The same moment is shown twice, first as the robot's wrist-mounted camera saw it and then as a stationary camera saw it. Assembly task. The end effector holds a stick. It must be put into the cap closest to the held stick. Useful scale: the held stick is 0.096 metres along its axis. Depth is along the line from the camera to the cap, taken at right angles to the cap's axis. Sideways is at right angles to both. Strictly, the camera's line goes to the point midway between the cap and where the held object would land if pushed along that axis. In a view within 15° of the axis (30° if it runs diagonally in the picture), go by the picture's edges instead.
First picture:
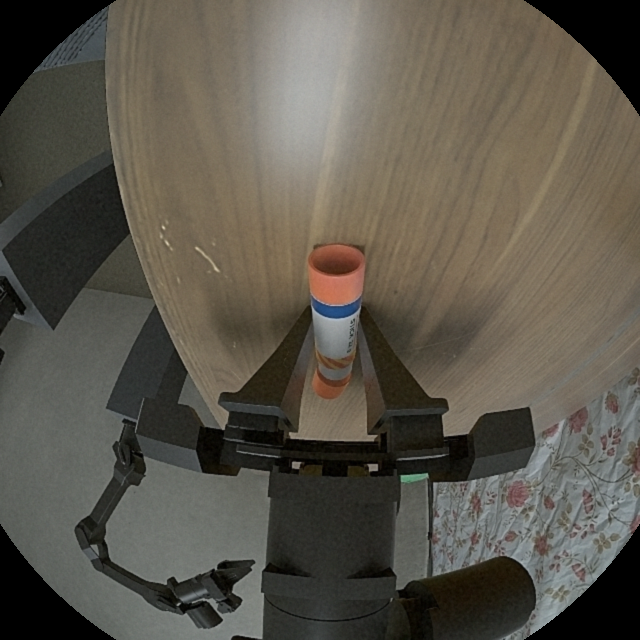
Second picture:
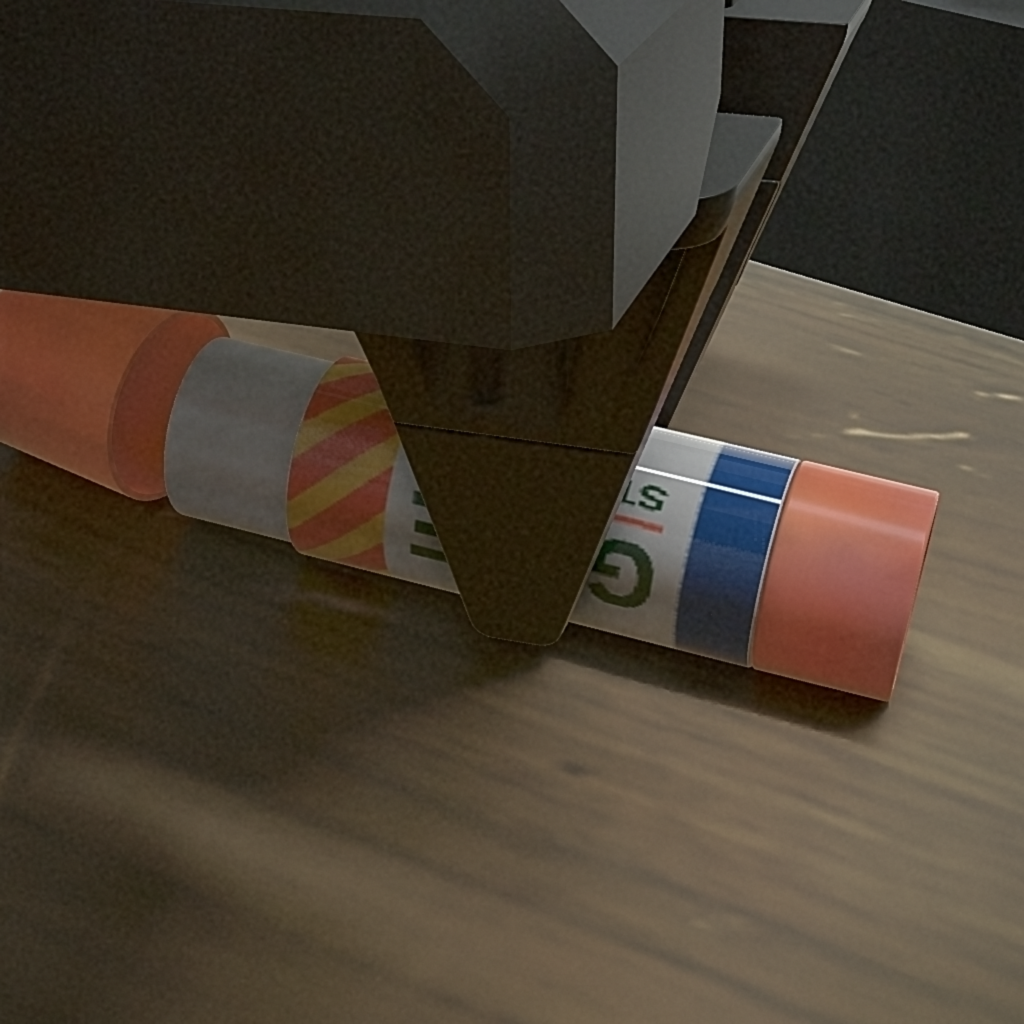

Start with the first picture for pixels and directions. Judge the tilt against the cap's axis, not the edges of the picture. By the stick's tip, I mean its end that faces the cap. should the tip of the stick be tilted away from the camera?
no
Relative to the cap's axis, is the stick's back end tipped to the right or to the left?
Left
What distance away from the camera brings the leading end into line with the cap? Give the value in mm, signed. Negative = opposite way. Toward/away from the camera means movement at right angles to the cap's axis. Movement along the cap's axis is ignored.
-1.4
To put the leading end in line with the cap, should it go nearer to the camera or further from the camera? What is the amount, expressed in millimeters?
1.4 mm nearer
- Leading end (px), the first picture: [335, 365]
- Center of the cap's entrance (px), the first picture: [334, 370]
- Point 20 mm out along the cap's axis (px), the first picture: [340, 356]
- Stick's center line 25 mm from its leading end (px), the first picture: [335, 346]
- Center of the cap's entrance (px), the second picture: [174, 405]
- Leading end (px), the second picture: [205, 426]
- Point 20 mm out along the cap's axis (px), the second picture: [295, 452]
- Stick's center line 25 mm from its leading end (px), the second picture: [378, 467]
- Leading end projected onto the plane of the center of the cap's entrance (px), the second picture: [175, 414]
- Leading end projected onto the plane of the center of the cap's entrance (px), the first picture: [333, 369]
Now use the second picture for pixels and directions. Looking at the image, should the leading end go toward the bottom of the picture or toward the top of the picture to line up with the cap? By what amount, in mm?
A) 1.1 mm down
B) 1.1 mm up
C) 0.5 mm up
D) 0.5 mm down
B
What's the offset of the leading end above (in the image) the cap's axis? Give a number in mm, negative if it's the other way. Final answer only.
-1.1
